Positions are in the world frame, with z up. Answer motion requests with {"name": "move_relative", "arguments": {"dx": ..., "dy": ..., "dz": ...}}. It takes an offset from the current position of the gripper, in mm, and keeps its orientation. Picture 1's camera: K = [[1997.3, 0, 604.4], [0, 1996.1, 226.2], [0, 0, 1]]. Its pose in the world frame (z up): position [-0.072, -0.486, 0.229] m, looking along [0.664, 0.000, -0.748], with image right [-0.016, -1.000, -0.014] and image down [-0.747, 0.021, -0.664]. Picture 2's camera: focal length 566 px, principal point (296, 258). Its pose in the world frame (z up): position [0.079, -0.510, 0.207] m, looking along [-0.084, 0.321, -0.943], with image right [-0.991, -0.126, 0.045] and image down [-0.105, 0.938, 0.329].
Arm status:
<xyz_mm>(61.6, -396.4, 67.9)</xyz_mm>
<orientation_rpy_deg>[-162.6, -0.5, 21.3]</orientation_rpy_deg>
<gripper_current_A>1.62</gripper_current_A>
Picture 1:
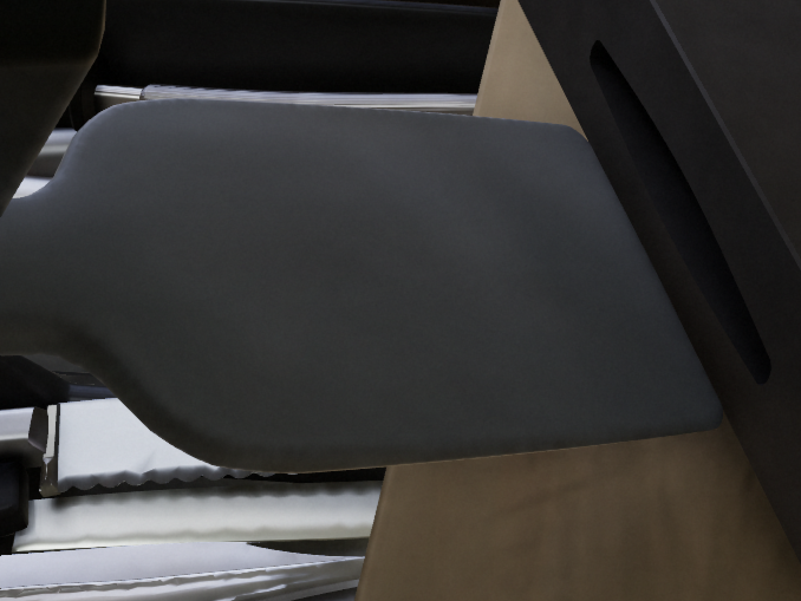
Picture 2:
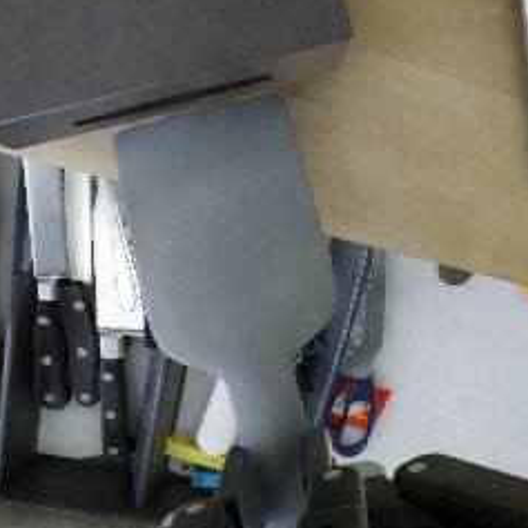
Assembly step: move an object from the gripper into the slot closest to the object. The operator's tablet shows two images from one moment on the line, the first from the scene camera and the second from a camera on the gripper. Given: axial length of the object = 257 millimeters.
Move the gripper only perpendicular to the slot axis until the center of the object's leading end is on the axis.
{"name": "move_relative", "arguments": {"dx": 4.8, "dy": -0.7, "dz": 7.4}}
